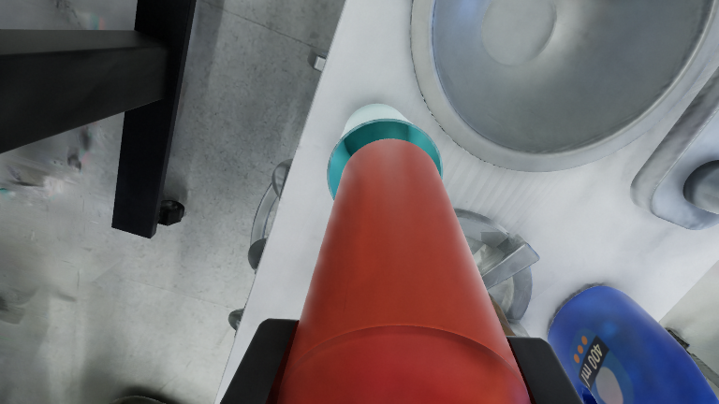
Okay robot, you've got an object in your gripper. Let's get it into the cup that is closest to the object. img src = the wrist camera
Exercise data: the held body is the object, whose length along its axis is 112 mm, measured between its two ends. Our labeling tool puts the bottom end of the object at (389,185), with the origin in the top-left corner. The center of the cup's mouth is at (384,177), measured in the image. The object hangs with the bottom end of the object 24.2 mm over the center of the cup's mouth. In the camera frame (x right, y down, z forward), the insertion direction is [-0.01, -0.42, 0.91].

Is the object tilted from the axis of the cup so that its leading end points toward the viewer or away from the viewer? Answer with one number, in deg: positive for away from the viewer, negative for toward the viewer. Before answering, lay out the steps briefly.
Leading end at (389,185)
50 mm back along its center line: (393,272)
If it were straight, that would be at (409,269)
The difference has a component of 0.8 px away from the viewer
At about 3.69 px/mm, that's 0.8 / 3.69 = 0.2 mm
Its tail end leans asin(0.2 / 50) = 0° that way
=> 0
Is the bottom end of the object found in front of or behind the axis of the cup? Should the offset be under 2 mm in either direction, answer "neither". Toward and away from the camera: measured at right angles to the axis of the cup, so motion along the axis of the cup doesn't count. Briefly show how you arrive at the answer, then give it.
Leading end at (389,185), cup at (384,177)
Gap along the axis ≈ 24.2 mm
Pushed straight in, it lands at (384,163)
Its miss has a component of 13.8 px toward the viewer
Scale that way ≈ 2.26 px/mm
Offset = 13.8 / 2.26 = 6.1 mm
=> in front
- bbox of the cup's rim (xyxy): [329, 121, 440, 225]
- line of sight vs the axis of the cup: 21 degrees
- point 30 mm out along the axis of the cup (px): (391,208)
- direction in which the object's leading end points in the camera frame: [0.06, -0.44, 0.90]
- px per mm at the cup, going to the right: 2.4
